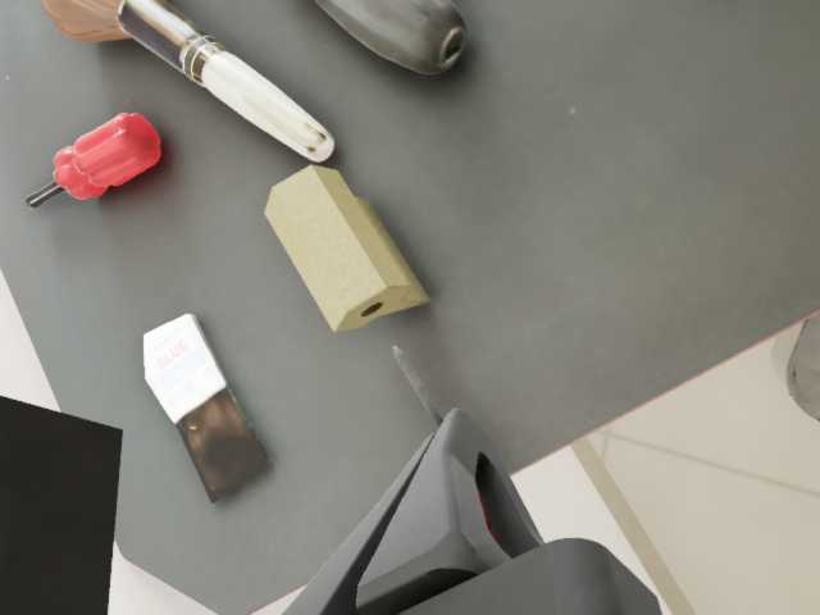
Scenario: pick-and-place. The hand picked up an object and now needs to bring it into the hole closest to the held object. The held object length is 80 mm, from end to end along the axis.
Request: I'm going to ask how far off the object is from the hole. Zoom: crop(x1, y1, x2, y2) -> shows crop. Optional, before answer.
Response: crop(250, 260, 470, 480)
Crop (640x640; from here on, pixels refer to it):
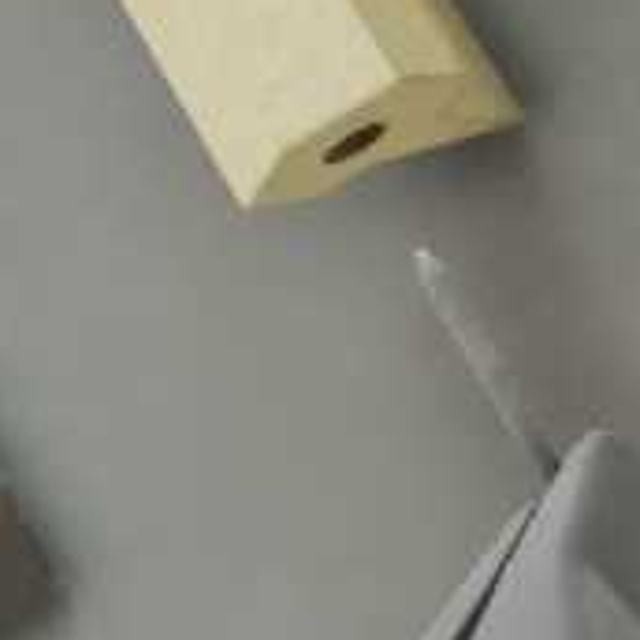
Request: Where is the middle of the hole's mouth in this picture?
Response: [355, 143]
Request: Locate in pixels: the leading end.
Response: [417, 249]
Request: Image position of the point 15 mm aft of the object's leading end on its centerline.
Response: [498, 383]
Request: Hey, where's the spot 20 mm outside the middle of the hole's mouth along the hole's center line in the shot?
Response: [456, 309]
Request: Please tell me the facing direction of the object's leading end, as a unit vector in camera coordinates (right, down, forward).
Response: [-0.51, -0.83, 0.23]
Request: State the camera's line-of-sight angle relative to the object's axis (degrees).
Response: 79°
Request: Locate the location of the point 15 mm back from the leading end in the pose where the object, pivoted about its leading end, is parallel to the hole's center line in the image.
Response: [499, 383]
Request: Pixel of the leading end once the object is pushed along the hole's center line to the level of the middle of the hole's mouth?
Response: [342, 124]
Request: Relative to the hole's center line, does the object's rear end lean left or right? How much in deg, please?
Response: 0°
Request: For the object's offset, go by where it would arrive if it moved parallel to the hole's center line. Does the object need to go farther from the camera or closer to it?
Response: Farther from the camera, by 8.9 mm.
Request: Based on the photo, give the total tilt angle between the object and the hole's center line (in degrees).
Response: 0°
